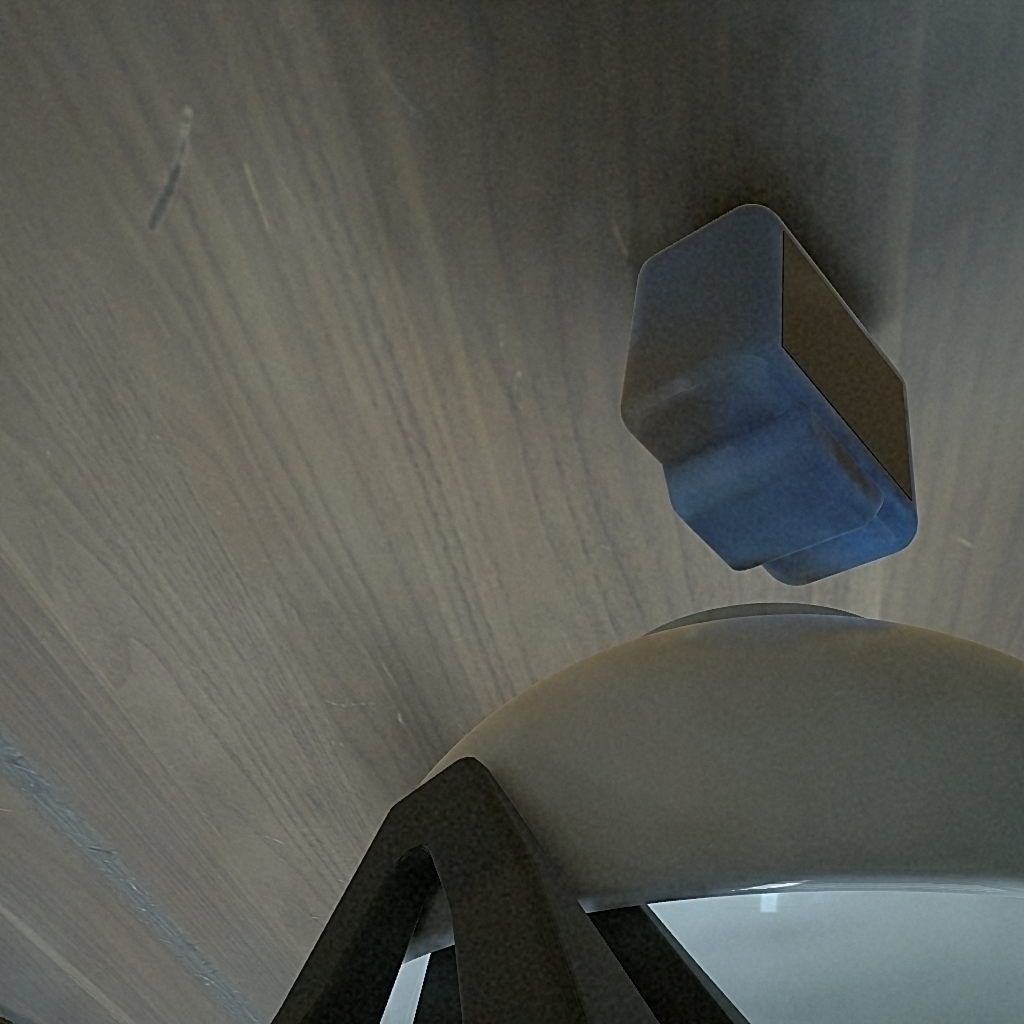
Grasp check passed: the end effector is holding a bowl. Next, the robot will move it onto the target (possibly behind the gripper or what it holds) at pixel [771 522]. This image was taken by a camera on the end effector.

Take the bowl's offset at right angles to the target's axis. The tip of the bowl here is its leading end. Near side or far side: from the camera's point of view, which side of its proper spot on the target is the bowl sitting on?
Far side
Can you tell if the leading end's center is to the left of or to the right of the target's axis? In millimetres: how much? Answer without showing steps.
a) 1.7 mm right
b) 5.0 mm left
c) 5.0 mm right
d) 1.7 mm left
d
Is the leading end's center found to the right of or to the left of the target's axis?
left
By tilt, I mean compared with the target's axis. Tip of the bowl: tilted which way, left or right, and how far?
7° to the left
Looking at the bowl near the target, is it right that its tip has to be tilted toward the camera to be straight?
No
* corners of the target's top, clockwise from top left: (673, 515), (810, 459), (871, 529), (736, 578)
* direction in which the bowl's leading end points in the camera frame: [0.03, -0.78, 0.62]
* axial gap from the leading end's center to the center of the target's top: 31.5 mm
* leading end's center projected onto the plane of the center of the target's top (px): (761, 554)
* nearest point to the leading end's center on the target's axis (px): (767, 658)
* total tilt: 8 degrees
